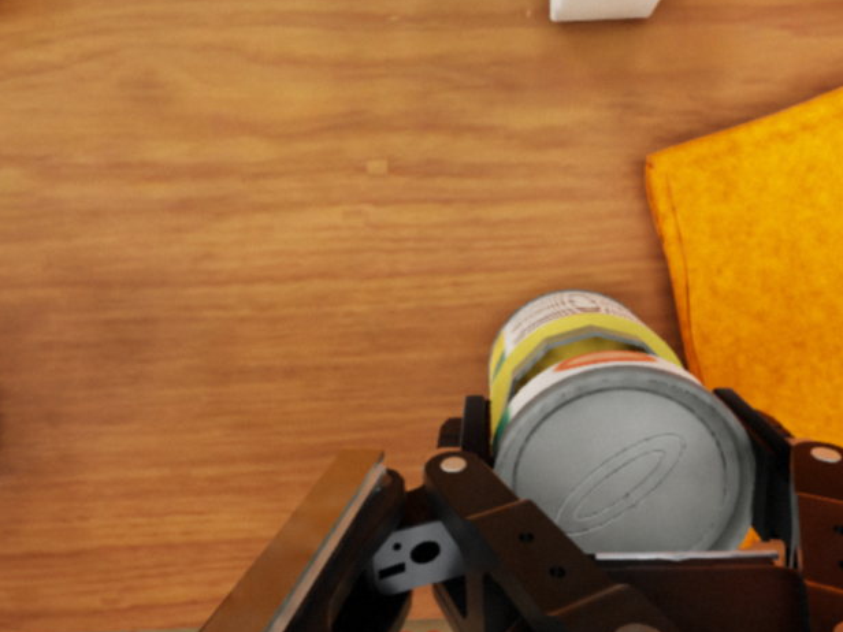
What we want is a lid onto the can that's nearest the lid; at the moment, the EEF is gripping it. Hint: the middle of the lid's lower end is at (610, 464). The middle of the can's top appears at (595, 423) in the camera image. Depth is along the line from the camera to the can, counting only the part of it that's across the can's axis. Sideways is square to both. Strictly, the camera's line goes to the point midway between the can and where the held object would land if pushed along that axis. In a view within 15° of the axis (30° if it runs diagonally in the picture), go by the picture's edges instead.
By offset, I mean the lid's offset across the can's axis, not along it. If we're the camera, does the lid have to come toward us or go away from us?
toward us
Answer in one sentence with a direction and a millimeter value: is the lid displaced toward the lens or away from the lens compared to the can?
It is displaced 2.1 mm away from the lens.
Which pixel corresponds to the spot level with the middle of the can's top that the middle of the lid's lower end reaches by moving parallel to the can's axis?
(595, 430)
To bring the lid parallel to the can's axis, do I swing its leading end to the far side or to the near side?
Far side
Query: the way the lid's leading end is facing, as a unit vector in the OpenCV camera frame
[0.03, -0.22, 0.97]
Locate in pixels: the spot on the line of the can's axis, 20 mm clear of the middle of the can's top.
(609, 453)
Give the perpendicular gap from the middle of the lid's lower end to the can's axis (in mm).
2.3
